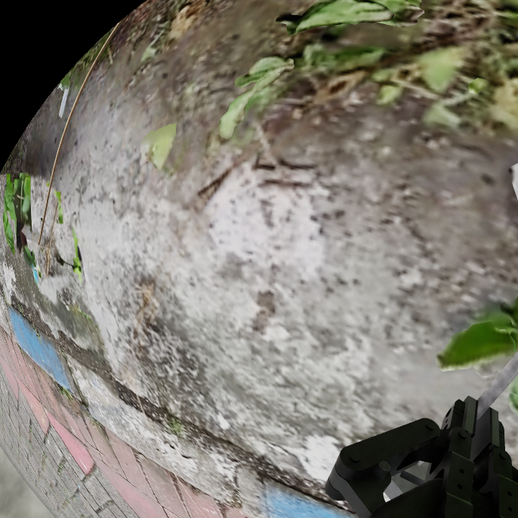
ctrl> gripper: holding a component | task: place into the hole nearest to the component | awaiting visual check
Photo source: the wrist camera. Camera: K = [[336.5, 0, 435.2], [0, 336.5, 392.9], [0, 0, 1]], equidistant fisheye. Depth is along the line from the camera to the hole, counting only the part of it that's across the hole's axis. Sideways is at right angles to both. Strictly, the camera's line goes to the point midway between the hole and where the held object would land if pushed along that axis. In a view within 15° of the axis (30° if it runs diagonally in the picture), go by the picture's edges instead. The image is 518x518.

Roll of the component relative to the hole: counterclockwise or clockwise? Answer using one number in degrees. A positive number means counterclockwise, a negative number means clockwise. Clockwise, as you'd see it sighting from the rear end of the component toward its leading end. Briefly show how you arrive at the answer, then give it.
Across its leading end, its midline runs from [417, 463] to [433, 474]
Matched to the hole, that would run from [417, 465] to [433, 472]
So it's rolled about 11° clockwise
So: -11
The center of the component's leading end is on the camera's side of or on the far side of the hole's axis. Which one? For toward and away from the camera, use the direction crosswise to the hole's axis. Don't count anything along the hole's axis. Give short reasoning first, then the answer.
Leading end at [425, 469], hole at [415, 480]
Gap along the axis ≈ 15.1 mm
Pushed straight in, it lands at [416, 478]
Its miss has a component of 2.0 px away from the camera
Scale that way ≈ 0.89 px/mm
Offset = 2.0 / 0.89 = 2.2 mm
So: Far side
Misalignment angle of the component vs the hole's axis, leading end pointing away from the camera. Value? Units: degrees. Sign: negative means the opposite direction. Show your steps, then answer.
If it were straight, the component would be seen about 45° from end-on
It's seen about 40° from end-on
Its rear end leans 45 - 40 = 5° towards the camera, so its leading end points away from the camera
So: +5
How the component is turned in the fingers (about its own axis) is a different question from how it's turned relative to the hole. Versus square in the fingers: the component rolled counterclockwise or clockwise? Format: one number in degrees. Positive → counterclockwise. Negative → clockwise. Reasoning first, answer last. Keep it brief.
Across its leading end, its midline runs from [417, 463] to [433, 474]
Square in the fingers, that would run from [417, 465] to [433, 473]
So it's rolled about 10° clockwise
So: -10
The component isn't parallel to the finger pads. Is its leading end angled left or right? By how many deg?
0°
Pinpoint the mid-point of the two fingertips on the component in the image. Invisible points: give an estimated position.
[474, 419]
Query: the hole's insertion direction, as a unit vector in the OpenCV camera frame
[-0.50, 0.67, 0.55]
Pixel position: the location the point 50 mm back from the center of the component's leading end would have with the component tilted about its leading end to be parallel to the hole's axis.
[459, 431]
